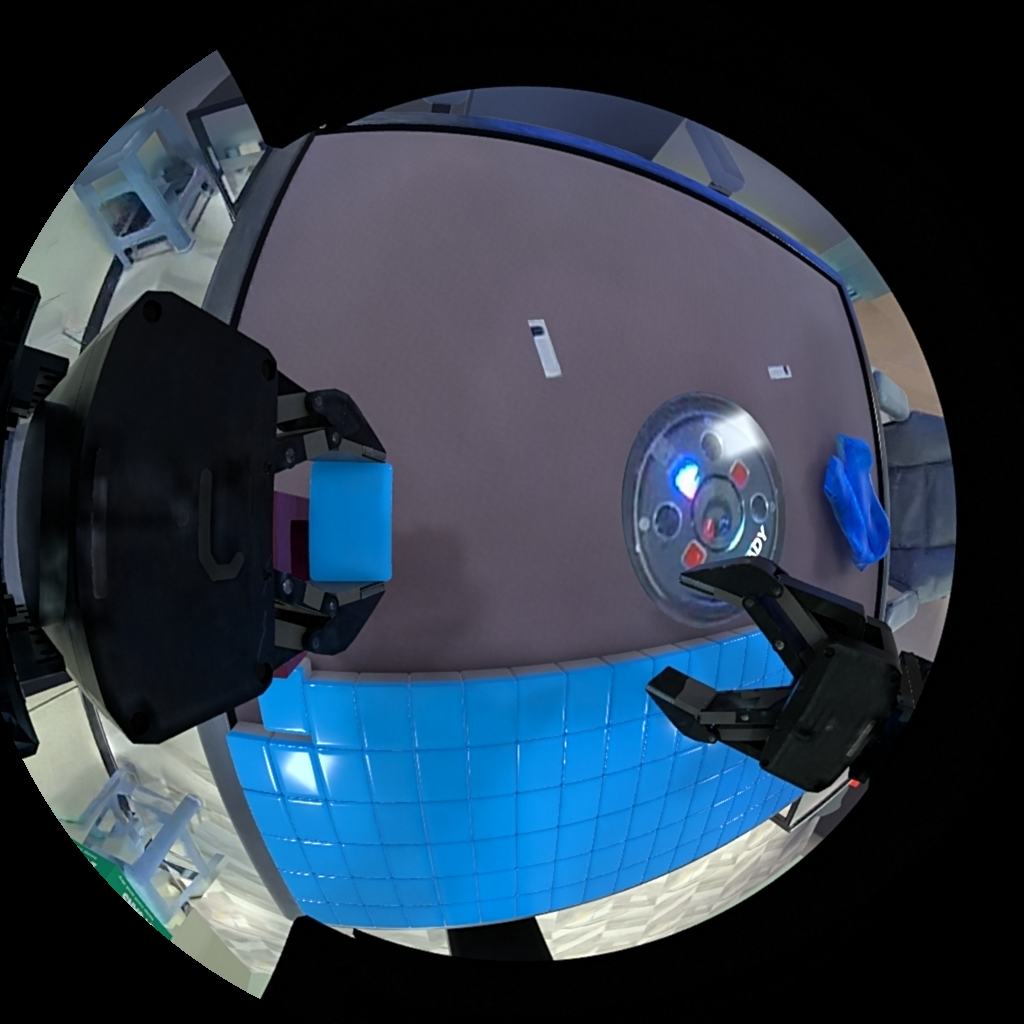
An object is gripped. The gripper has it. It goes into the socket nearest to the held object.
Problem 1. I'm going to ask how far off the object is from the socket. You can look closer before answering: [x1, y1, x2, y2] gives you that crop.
[110, 330, 510, 730]
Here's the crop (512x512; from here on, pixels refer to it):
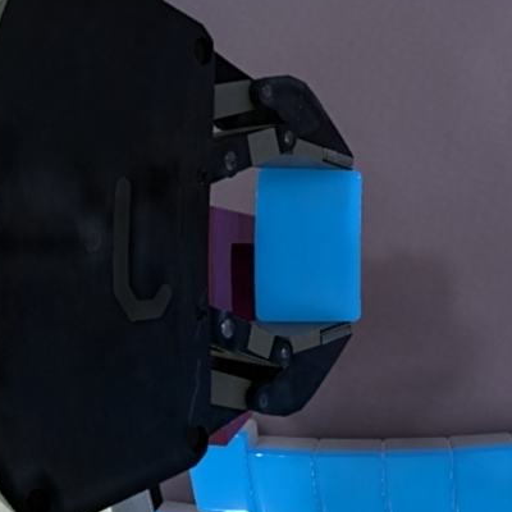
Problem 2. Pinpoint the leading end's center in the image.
[260, 244]
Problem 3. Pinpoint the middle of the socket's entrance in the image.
[245, 316]
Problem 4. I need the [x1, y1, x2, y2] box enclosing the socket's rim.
[230, 242, 260, 397]
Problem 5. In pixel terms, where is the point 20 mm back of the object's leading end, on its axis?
[314, 245]
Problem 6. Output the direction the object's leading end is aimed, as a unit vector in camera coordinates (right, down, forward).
[-0.94, -0.02, -0.35]
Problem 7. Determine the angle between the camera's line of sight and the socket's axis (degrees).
71.7°
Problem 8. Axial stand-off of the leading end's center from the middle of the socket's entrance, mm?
7.0 mm
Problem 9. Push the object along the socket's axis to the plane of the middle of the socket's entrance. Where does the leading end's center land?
[242, 244]
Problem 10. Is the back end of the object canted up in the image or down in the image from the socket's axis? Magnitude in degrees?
0.0°
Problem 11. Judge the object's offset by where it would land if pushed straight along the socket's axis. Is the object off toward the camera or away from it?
toward
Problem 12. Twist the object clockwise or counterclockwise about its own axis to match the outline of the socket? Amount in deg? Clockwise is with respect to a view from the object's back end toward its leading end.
Clockwise, 0.4°
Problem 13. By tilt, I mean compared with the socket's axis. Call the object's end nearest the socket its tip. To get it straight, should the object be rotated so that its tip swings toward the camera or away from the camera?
Away from the camera
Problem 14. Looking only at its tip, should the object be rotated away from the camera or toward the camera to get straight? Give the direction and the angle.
Away from the camera, 7.0°
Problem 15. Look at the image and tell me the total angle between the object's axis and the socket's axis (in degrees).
7.0°
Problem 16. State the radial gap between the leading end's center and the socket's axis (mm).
26.1 mm
